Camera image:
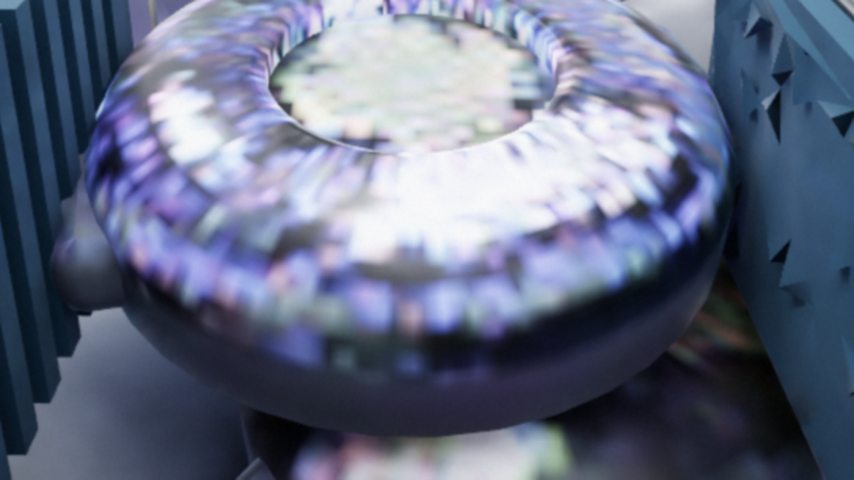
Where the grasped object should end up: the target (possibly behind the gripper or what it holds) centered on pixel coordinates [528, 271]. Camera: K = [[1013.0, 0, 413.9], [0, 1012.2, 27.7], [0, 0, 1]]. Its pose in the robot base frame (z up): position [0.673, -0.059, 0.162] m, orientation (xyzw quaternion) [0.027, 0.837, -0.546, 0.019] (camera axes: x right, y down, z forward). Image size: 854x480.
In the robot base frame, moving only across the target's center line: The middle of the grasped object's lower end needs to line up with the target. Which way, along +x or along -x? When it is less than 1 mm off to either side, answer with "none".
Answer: -x
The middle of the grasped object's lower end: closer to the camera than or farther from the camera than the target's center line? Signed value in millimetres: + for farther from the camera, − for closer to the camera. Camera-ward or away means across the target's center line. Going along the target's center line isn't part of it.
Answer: 2
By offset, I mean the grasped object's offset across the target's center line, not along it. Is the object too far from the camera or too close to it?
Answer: Too far from the camera, by 2 mm.
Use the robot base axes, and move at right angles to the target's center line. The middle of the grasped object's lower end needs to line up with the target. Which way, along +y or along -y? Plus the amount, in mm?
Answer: 3 mm +y
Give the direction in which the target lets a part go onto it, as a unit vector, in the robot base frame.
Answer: [0.00, 0.00, -1.00]
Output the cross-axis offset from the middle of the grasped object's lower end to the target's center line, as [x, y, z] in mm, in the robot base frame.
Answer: [-8.5, 2.7, 0.0]
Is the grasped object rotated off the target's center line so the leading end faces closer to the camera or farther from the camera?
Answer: farther
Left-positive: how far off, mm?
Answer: 9 mm
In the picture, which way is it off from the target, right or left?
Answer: left
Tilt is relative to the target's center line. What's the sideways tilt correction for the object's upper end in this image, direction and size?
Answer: Left, 4°
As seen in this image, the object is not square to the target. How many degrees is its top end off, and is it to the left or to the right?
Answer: 4 degrees, to the right
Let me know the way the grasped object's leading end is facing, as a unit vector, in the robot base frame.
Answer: [0.07, -0.13, -0.99]
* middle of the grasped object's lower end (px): (410, 191)
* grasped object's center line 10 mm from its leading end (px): (411, 81)
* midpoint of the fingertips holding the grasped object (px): (412, 59)
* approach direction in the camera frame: [0.06, 0.91, 0.40]
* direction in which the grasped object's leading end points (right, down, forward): [-0.01, 0.86, 0.52]
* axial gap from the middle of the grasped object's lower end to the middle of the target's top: 6 mm
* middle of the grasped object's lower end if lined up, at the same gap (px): (527, 204)
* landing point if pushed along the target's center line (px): (415, 257)
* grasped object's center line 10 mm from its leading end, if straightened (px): (401, 72)
